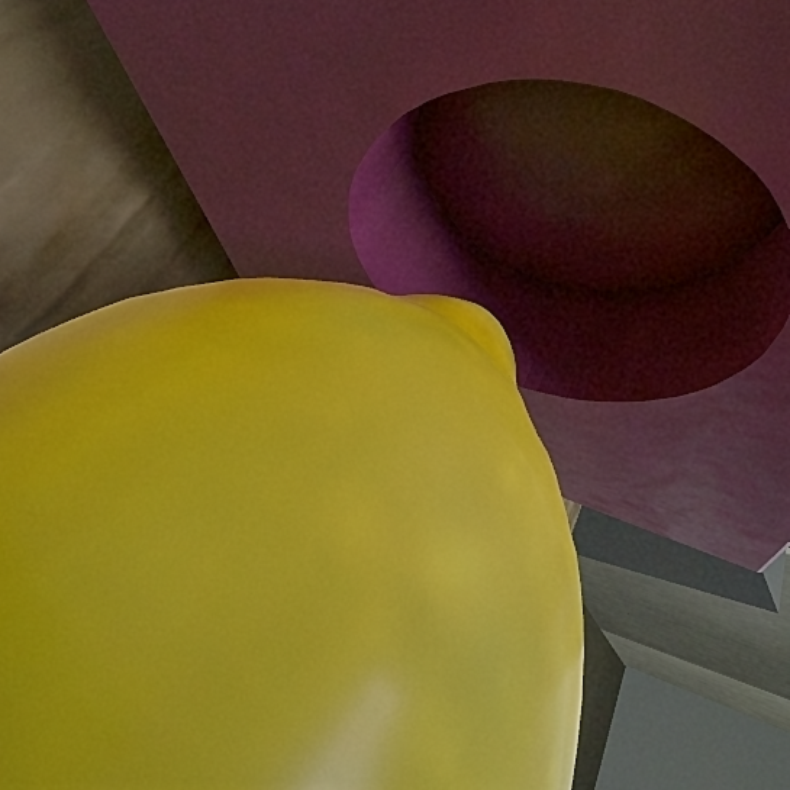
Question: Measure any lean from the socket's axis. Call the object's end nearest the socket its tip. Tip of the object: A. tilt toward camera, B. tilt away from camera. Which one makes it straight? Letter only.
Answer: B

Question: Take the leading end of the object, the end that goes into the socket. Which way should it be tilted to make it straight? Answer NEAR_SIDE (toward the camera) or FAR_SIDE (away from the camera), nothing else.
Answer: FAR_SIDE

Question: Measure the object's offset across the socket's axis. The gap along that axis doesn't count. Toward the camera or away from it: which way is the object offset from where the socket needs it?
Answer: Away

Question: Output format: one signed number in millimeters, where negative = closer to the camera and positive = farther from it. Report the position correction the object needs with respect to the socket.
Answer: -2.3

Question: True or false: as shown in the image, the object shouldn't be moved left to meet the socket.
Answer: True

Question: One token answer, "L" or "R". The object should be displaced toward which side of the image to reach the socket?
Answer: R

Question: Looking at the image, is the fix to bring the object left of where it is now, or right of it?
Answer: The fix is to bring it right.

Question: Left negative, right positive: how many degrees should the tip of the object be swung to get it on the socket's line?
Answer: -13°
